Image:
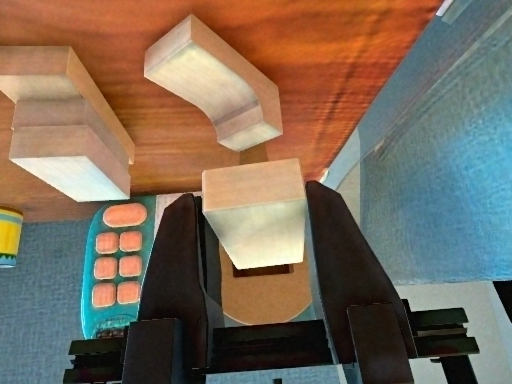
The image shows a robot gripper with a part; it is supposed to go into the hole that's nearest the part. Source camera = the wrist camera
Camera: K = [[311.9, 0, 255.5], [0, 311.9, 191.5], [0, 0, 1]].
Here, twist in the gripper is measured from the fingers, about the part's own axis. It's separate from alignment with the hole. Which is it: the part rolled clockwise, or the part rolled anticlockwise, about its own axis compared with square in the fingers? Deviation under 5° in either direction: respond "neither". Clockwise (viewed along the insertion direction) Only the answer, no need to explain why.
neither

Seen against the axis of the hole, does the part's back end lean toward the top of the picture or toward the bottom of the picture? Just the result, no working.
up

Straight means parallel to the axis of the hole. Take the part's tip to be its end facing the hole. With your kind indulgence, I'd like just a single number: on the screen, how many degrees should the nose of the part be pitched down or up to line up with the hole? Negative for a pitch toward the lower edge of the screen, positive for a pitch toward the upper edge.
+11°

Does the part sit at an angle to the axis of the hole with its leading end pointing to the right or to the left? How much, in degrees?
right, 10°

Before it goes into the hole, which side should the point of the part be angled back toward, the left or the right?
It should be angled back toward the left.

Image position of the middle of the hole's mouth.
(262, 258)

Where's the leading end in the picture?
(268, 250)

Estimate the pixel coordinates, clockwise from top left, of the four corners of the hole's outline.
(230, 243), (290, 239), (294, 273), (232, 278)

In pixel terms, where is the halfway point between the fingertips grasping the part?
(257, 202)

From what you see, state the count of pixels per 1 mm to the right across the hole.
1.8

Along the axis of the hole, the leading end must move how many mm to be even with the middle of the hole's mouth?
Hard to tell from nearly end-on: roughly 25 to 43 mm. A side view would help.

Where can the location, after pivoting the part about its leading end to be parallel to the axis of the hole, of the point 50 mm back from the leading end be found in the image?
(284, 229)

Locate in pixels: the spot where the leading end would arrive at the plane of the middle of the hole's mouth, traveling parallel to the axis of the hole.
(262, 258)
